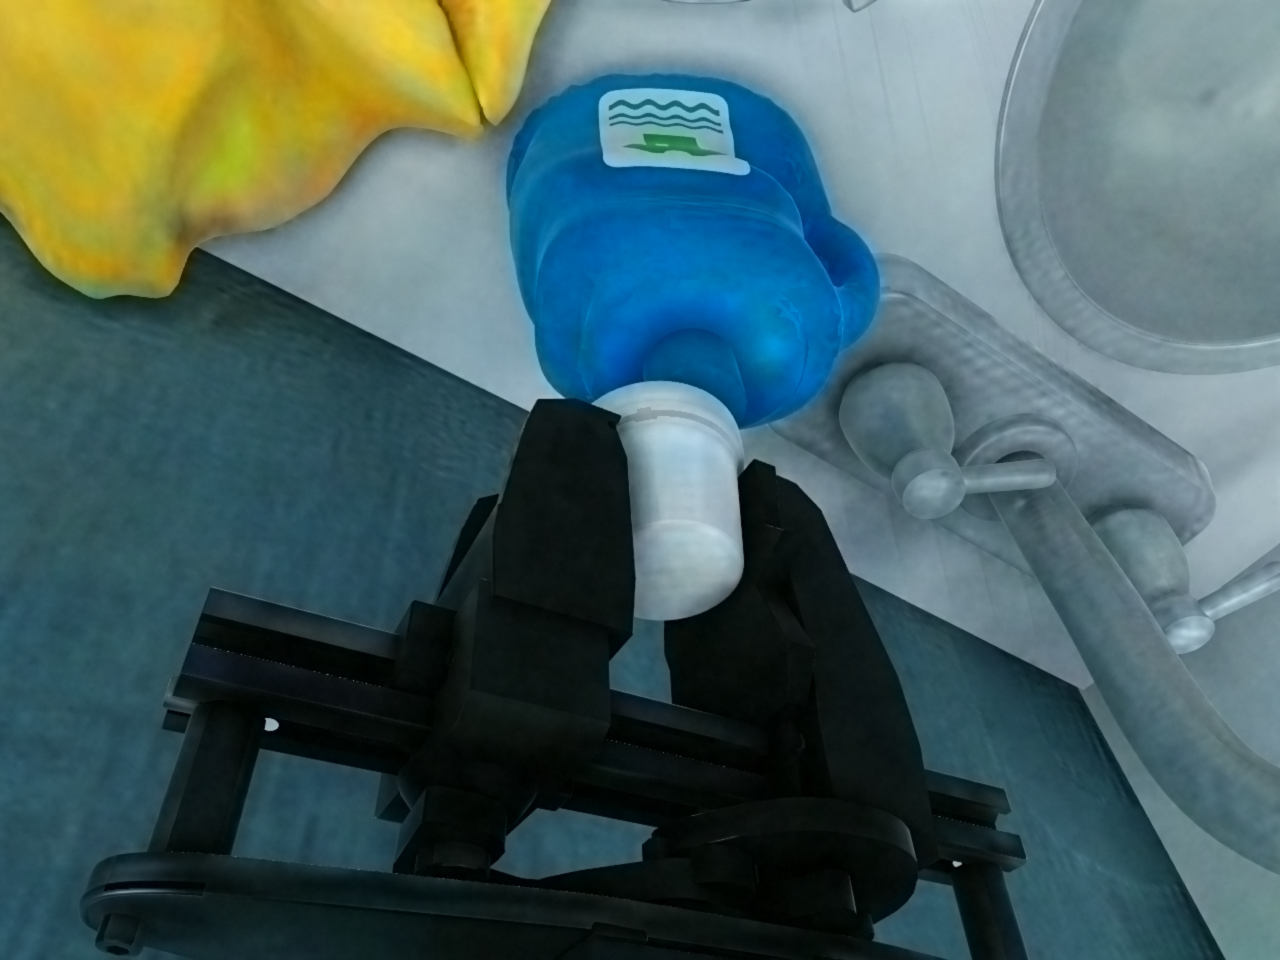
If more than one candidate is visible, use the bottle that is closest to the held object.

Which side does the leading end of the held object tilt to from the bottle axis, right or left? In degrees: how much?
0 degrees

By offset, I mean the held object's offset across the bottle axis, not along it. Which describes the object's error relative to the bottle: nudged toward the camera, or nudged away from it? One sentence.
It's nudged toward the camera.

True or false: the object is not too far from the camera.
True

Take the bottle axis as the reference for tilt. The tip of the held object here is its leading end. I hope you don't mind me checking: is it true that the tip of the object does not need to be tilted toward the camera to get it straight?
Yes
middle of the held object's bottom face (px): (652, 448)
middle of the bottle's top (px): (697, 409)
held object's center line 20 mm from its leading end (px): (666, 552)
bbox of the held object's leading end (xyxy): [565, 378, 739, 509]
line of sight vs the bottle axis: 33 degrees
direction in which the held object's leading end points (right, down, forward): [-0.08, -0.69, 0.72]
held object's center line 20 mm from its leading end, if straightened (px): (663, 538)
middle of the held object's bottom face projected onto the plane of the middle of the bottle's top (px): (647, 402)
